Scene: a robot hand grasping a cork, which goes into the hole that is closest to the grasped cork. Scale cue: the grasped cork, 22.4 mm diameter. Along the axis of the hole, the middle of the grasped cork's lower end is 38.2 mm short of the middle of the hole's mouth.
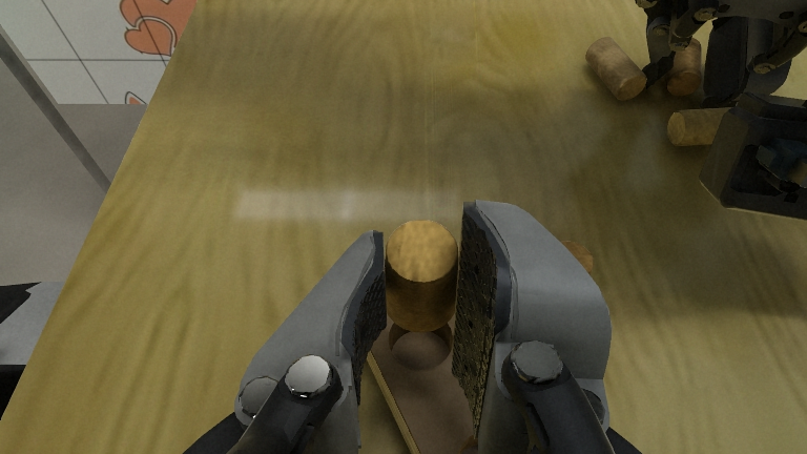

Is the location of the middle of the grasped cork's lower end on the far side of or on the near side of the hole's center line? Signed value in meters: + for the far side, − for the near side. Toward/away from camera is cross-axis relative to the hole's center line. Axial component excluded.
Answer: -0.0037

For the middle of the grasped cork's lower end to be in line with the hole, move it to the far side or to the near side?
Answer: Far side

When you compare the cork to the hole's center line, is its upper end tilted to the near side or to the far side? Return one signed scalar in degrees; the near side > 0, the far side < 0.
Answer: 6.3

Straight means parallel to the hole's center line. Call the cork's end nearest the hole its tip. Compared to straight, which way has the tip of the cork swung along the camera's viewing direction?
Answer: Away from the camera

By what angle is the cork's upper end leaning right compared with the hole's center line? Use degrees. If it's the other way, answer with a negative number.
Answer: 0.4

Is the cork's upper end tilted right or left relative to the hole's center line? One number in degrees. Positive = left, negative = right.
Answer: -0.4
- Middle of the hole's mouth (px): (420, 338)
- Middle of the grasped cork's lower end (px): (420, 296)
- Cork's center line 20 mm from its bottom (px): (421, 267)
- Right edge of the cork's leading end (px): (458, 297)
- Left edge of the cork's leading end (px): (382, 295)
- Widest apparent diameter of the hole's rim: 65 px
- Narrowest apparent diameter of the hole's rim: 60 px
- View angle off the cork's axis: 22.3°
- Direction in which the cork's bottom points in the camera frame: [0.02, 0.50, 0.86]
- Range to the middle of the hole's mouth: 18.6 cm
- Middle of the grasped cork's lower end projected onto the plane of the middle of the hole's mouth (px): (420, 348)
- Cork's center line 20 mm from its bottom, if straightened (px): (420, 260)
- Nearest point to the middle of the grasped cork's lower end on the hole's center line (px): (421, 285)
